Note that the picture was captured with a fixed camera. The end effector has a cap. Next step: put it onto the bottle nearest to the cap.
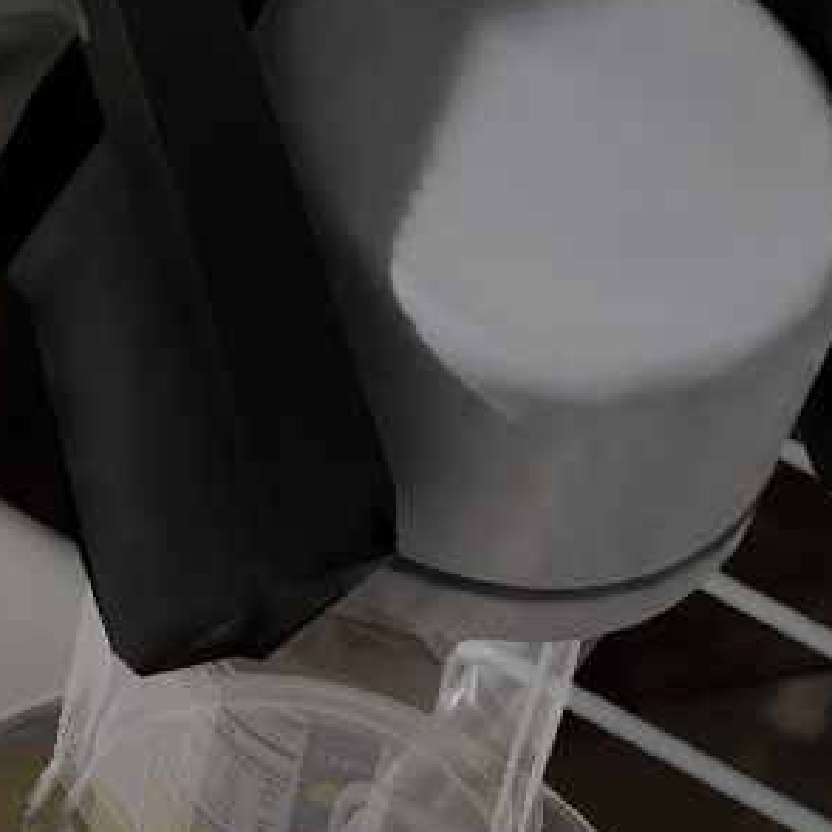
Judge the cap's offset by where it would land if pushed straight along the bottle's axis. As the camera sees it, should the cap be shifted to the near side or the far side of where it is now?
the near side
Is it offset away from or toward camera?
Away
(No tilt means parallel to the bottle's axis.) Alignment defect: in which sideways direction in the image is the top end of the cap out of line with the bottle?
Right
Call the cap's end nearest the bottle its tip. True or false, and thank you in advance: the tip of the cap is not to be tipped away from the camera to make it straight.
True
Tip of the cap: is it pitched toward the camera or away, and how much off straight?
Away, 6°
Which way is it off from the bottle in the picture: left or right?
Right
